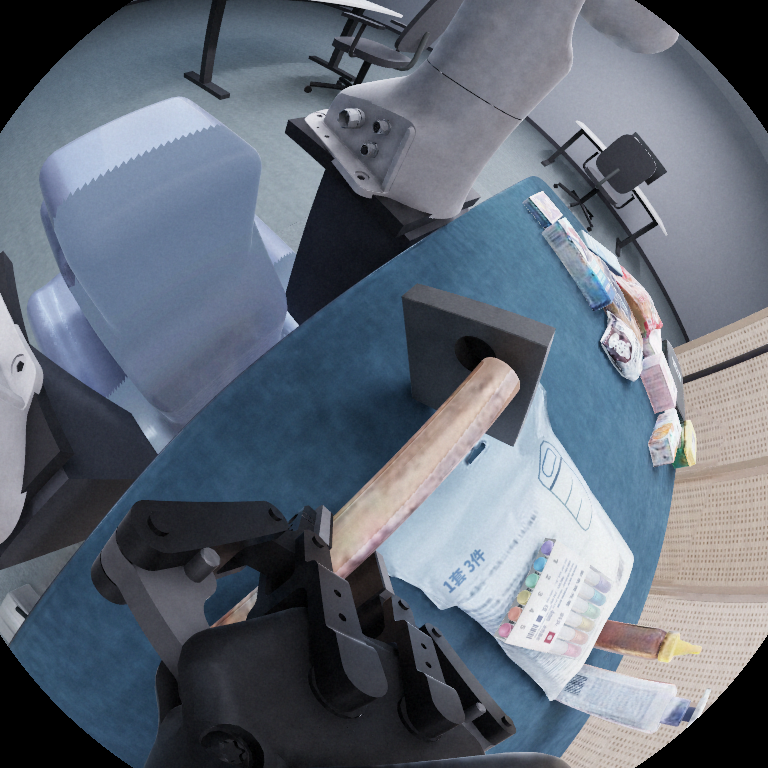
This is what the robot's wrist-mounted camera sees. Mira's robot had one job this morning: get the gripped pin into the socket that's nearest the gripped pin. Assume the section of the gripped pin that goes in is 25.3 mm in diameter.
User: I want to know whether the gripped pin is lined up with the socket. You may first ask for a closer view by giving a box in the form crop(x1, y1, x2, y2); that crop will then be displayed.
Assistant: crop(380, 270, 630, 520)
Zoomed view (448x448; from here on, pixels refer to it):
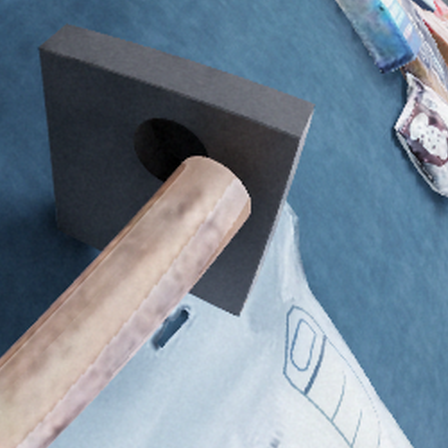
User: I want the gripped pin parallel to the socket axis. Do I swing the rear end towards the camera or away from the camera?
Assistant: towards
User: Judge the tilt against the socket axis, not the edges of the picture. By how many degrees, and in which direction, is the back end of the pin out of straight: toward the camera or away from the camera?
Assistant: 15.4°, away from the camera
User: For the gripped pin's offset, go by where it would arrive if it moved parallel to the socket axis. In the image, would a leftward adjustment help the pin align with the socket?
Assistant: Yes
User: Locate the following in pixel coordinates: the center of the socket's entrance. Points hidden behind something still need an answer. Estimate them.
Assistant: (170, 154)
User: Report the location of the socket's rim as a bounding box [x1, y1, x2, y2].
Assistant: [133, 118, 209, 187]
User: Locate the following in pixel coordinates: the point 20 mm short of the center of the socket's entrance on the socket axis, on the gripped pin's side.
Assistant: (141, 194)
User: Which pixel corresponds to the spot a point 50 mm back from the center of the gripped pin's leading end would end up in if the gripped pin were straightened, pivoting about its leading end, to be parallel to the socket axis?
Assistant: (139, 310)
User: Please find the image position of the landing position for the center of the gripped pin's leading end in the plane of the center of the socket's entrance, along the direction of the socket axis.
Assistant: (227, 171)
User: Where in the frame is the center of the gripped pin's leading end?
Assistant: (219, 184)
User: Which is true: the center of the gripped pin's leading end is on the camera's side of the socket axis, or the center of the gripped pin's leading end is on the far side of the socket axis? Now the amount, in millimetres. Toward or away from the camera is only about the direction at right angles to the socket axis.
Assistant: camera's side, 7.9 mm
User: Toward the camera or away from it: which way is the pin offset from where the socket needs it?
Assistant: Toward
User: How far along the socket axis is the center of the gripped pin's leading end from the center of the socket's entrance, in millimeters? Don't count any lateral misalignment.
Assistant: 6.4 mm
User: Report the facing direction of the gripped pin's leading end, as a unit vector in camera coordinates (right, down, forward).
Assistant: [0.70, -0.69, 0.21]
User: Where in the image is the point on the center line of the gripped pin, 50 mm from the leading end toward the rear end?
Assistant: (110, 310)
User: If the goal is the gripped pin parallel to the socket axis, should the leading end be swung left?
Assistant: yes
